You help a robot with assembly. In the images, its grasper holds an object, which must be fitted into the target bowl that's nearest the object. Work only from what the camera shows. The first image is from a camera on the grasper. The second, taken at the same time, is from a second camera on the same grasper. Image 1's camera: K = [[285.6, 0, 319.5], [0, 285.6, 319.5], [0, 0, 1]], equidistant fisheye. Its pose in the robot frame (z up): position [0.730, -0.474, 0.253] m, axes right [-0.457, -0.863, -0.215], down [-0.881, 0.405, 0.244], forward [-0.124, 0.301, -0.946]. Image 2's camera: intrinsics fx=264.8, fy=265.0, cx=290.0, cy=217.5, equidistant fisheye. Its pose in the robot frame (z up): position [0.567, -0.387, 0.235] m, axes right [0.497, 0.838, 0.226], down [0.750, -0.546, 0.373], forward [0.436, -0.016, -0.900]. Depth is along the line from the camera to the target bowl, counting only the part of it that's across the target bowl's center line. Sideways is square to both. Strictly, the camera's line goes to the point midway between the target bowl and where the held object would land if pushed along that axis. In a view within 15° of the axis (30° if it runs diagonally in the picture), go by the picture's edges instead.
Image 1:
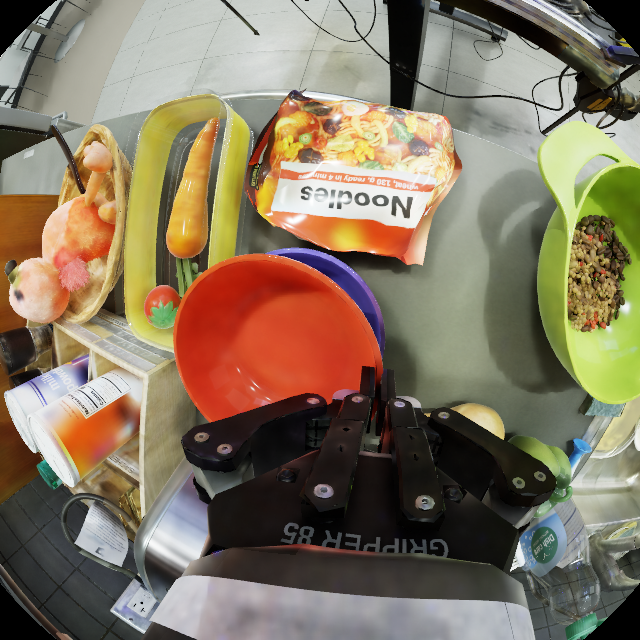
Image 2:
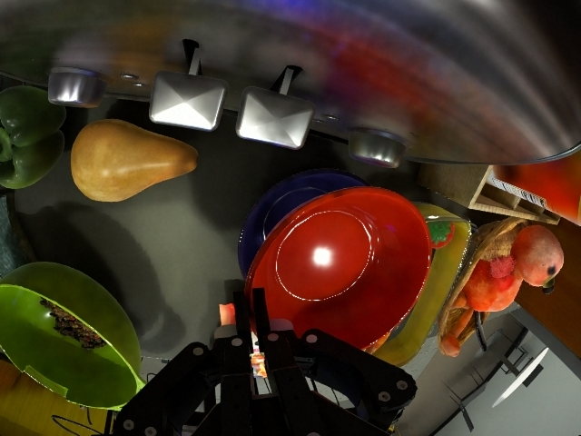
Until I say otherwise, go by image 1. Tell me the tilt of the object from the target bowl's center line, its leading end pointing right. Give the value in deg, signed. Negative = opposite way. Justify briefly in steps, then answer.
Leading end at (289, 345)
30 mm back along its center line: (273, 361)
If it were straight, that would be at (274, 360)
The difference has a component of 0.9 px left
At about 1.44 px/mm, that's 0.9 / 1.44 = 0.6 mm
Its back end leans asin(0.6 / 30) = 1° that way, so its leading end points right
Answer: 1
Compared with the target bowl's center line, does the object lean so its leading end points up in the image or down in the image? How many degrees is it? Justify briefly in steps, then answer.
Leading end at (289, 345)
30 mm back along its center line: (273, 361)
If it were straight, that would be at (274, 360)
The difference has a component of 1.9 px down in the image
At about 1.42 px/mm, that's 1.9 / 1.42 = 1.3 mm
Its back end leans asin(1.3 / 30) = 2° that way, so its leading end points up in the image
Answer: 2° up
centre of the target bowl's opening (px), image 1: (294, 338)
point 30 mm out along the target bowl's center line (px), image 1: (282, 351)
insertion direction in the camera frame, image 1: [0.21, -0.24, 0.95]
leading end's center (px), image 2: (326, 258)
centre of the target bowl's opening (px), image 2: (320, 249)
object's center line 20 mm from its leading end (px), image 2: (335, 270)
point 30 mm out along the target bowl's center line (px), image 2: (332, 268)
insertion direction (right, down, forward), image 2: [-0.23, -0.37, 0.90]
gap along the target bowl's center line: 15.5 mm
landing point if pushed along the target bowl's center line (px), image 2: (319, 249)
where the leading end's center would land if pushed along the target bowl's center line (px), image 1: (295, 338)
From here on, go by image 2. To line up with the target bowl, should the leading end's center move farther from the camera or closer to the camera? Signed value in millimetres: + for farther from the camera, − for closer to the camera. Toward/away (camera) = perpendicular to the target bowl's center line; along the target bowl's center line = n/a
0.5
